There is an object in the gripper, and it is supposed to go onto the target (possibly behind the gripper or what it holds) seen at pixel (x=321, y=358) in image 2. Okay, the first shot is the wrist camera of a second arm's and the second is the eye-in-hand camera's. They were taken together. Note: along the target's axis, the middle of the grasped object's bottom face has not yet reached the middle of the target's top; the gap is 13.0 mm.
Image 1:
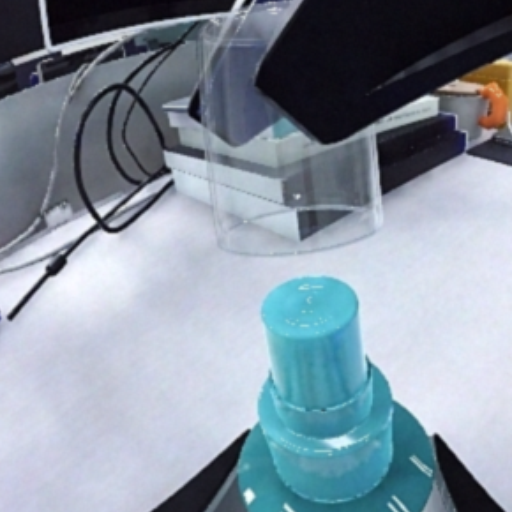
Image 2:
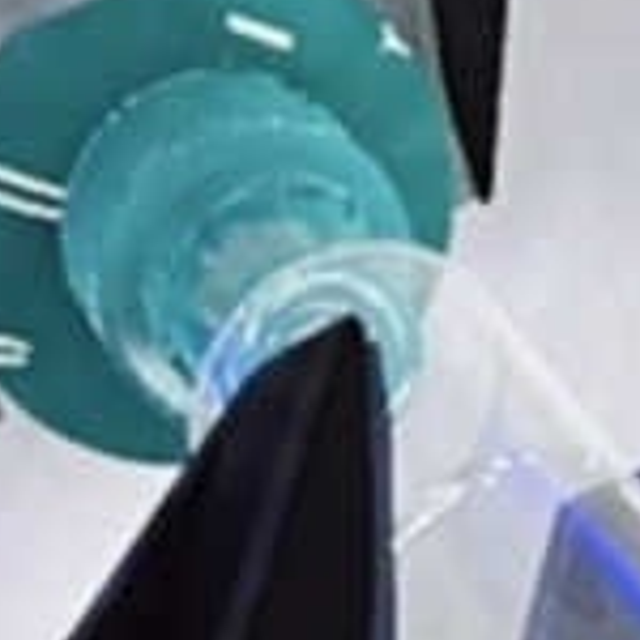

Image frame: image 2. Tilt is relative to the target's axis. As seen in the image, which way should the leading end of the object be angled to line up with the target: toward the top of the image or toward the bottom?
bottom
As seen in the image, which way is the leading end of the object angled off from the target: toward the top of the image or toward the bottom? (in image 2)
top
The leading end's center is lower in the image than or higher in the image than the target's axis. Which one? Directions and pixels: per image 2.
higher
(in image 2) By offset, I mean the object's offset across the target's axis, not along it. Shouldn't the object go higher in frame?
No
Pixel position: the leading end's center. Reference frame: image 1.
(299, 228)
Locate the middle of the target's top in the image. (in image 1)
(308, 302)
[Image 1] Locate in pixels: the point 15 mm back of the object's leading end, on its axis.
(286, 105)
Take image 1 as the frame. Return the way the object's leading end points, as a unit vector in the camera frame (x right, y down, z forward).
[0.07, 0.91, 0.40]
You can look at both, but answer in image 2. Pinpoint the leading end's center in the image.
(351, 397)
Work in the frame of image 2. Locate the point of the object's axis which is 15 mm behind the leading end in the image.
(441, 522)
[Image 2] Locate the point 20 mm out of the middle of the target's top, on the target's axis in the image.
(392, 456)
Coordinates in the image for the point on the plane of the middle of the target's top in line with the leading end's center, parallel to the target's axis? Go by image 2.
(308, 338)
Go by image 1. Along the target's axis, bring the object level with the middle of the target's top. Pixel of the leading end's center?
(309, 309)
